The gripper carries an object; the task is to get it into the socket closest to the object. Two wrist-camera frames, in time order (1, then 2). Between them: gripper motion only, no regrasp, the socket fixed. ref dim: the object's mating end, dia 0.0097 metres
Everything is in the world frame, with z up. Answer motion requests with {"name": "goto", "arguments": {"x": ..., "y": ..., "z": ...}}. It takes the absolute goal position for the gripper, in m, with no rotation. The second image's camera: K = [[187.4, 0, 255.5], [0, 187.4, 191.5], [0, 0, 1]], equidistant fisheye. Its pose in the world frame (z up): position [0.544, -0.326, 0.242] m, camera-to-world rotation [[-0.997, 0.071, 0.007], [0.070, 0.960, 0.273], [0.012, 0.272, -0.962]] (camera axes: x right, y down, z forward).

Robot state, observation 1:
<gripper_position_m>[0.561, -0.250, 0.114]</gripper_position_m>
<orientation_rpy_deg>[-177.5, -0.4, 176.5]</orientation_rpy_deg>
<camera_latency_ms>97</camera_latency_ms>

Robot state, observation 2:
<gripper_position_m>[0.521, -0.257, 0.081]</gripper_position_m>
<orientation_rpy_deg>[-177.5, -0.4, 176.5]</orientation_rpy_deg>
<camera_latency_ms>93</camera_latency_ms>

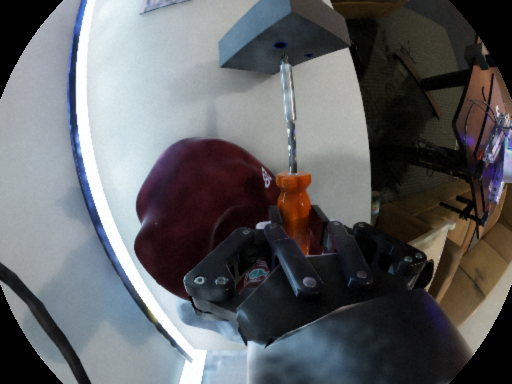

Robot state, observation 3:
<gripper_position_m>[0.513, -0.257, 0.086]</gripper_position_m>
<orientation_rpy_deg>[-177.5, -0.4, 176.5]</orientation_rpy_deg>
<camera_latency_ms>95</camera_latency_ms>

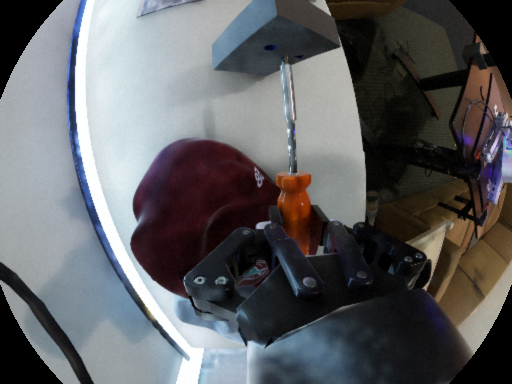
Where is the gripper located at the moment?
[0.513, -0.257, 0.086]

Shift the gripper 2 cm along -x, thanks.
{"name": "goto", "arguments": {"x": 0.493, "y": -0.257, "z": 0.086}}

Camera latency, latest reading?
95 ms

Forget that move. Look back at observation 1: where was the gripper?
[0.561, -0.250, 0.114]
